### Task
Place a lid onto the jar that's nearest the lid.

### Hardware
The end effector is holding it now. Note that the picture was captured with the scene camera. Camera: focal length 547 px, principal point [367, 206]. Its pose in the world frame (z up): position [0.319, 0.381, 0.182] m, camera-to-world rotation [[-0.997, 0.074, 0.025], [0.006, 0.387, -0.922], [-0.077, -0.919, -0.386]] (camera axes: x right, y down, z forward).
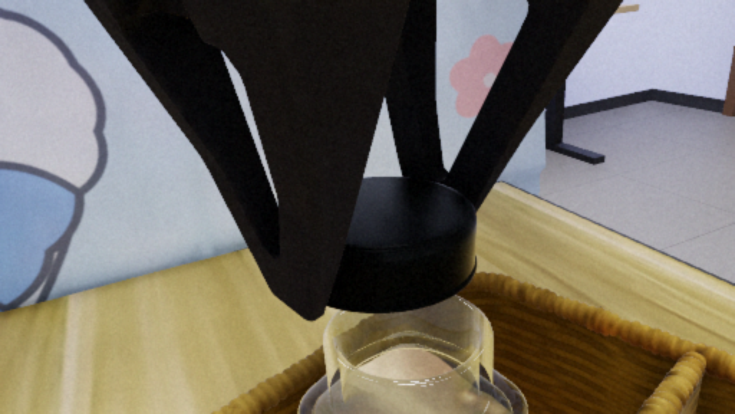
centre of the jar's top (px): [406, 327]
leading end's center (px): [380, 260]
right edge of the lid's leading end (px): [475, 258]
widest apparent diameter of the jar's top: 170 px
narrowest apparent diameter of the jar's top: 102 px
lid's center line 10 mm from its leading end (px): [379, 221]
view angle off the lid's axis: 61 degrees
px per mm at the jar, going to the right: 4.5
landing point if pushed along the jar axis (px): [384, 304]
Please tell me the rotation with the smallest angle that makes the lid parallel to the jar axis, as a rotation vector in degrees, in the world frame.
[0, 3, 0]
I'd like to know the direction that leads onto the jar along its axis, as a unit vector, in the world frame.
[0.00, 0.00, -1.00]
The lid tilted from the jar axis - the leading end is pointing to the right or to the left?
left
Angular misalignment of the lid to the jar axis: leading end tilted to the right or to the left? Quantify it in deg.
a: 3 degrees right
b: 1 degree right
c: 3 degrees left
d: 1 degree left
c
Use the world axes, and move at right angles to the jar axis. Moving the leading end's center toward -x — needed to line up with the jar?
yes
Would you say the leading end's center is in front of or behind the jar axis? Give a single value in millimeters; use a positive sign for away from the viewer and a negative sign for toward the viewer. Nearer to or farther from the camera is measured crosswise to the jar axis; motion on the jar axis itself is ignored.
10
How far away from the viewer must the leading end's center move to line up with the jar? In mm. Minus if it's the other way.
-10
